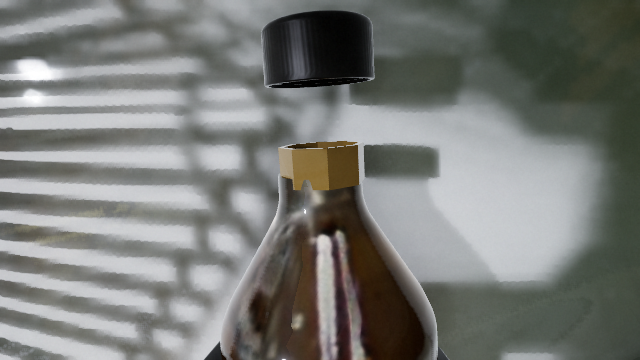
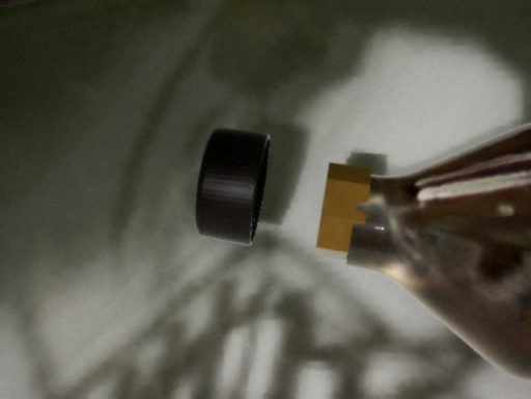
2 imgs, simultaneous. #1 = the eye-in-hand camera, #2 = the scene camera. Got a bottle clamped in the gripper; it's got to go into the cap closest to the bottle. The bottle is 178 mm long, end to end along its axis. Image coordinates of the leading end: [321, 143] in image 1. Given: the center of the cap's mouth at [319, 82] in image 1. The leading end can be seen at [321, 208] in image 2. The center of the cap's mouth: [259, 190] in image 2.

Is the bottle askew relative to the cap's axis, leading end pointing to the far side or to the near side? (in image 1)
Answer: Far side
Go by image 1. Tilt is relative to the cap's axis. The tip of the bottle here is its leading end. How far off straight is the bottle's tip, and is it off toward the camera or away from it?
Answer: 2°, away from the camera
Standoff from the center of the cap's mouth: 17.5 mm
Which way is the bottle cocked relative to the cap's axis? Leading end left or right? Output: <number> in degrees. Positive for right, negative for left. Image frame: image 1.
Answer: 0
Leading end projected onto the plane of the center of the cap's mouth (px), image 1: [317, 83]
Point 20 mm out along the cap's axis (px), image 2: [331, 202]
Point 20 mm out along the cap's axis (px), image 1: [323, 153]
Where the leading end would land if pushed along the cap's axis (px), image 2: [258, 198]
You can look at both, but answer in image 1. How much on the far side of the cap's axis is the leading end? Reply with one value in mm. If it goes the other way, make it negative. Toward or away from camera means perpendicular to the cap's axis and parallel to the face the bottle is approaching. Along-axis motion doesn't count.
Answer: 3.3
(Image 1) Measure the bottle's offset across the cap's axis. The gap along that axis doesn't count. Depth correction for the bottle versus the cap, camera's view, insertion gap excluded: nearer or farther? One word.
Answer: nearer
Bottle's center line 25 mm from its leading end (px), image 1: [325, 223]
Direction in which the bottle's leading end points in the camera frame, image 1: [-0.06, -0.98, -0.17]
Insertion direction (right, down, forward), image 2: [-0.98, -0.16, 0.08]
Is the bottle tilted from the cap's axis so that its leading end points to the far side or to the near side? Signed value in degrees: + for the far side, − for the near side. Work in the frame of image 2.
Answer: 2
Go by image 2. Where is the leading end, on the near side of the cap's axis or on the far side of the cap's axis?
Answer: Far side
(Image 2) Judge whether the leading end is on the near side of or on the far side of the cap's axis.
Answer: Far side
